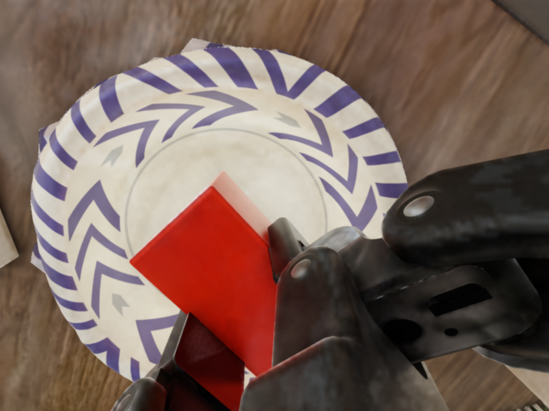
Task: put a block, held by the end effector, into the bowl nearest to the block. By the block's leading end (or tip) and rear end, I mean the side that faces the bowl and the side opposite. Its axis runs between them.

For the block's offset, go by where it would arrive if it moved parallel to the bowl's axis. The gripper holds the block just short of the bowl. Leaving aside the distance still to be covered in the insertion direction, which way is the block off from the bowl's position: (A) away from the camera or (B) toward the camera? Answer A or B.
B

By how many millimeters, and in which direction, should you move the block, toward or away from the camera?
6 mm away from the camera

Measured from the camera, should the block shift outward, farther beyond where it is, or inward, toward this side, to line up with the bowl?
Outward

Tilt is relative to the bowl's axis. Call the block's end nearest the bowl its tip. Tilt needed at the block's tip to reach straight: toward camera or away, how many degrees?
Toward, 3.5°

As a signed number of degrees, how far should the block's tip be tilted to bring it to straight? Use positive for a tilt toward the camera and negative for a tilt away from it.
+3.5°

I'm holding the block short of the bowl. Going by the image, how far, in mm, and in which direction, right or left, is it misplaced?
8 mm, right

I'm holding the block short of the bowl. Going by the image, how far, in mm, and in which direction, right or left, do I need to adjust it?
8 mm, left

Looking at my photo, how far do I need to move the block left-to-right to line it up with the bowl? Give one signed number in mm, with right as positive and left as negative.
-8 mm
